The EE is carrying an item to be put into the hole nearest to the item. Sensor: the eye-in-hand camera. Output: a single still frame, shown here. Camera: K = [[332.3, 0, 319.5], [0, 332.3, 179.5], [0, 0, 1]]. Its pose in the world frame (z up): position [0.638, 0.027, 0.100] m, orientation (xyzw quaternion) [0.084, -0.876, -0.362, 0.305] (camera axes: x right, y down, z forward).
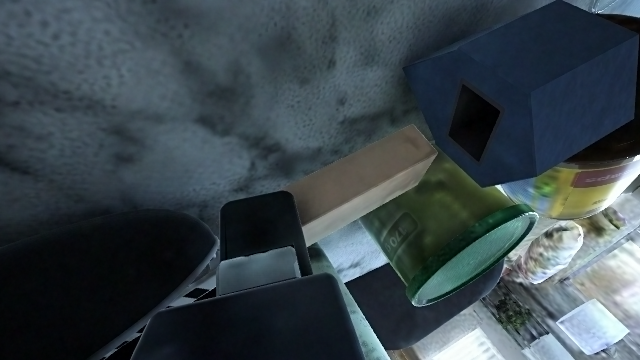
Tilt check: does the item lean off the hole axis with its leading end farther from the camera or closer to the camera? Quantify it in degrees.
Farther, 5°

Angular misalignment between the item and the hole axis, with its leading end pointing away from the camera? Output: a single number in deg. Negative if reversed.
5

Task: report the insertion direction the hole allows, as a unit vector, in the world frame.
[-0.84, -0.54, 0.00]

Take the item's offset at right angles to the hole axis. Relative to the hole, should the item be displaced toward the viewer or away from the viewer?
Toward the viewer

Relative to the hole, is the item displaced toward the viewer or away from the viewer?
Away from the viewer

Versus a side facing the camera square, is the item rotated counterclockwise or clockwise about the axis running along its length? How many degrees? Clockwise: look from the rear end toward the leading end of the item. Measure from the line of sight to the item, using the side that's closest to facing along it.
Counterclockwise, 20°

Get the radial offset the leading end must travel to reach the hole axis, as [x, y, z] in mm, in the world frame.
[2.7, -4.3, 2.5]

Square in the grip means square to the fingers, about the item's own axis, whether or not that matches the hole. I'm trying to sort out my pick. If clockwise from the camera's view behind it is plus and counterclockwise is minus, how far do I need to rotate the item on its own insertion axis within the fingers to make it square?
-19°

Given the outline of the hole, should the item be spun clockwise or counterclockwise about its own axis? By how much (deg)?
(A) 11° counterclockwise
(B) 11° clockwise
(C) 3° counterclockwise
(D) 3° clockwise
A
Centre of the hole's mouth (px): (471, 124)
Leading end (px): (415, 155)
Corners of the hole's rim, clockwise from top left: (462, 83), (500, 111), (478, 162), (448, 135)
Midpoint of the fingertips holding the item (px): (267, 235)
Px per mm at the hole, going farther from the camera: 1.7
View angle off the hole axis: 54°
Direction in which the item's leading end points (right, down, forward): [0.86, -0.43, 0.28]
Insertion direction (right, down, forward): [0.87, -0.45, 0.19]
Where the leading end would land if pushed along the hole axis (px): (463, 130)
